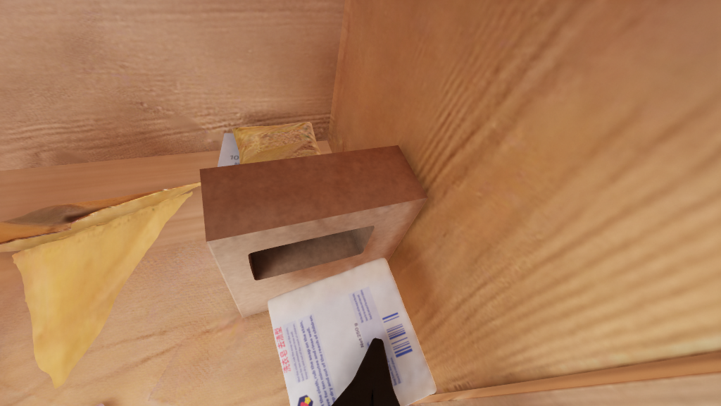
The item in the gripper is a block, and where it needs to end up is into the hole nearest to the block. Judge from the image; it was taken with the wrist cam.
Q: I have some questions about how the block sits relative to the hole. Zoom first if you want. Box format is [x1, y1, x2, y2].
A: [170, 166, 410, 406]
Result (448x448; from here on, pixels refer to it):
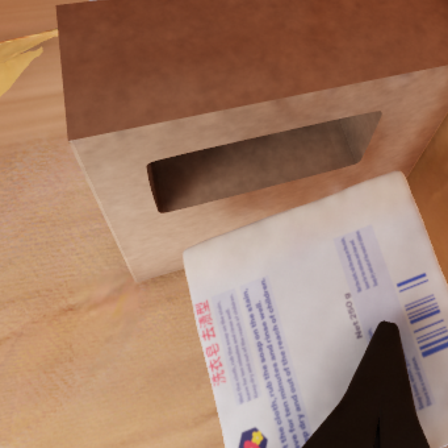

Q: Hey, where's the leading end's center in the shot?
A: (298, 213)

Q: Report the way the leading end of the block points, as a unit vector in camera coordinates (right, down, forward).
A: [-0.35, -0.86, 0.37]

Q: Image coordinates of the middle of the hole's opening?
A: (269, 163)

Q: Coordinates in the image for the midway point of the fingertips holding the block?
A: (385, 336)

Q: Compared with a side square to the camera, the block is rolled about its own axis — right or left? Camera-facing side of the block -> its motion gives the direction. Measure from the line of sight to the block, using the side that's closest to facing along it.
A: left

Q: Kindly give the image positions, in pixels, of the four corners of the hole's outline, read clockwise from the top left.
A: (143, 162), (384, 108), (360, 163), (157, 215)

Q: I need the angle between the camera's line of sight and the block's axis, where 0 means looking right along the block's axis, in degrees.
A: 80

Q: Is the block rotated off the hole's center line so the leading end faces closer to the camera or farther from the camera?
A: closer

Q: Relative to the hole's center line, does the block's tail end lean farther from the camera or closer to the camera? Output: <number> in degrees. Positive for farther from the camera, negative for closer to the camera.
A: 8

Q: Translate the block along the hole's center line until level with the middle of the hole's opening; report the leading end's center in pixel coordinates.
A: (285, 171)

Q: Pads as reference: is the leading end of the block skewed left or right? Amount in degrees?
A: 33° left

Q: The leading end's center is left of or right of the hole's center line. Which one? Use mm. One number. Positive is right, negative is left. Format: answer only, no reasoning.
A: 4

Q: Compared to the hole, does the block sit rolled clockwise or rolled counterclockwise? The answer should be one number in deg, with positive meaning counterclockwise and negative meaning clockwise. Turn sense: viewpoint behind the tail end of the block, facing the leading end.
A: 16

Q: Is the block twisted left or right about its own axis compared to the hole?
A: left

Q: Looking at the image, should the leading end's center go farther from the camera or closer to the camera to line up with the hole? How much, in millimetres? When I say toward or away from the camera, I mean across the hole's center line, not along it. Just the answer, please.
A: 11 mm closer

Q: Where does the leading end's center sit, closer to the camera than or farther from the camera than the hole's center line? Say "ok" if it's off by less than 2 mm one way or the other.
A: farther

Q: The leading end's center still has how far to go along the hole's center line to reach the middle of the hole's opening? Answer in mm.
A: 16 mm

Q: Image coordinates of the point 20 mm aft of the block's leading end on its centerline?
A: (317, 273)

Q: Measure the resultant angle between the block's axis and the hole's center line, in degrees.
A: 8
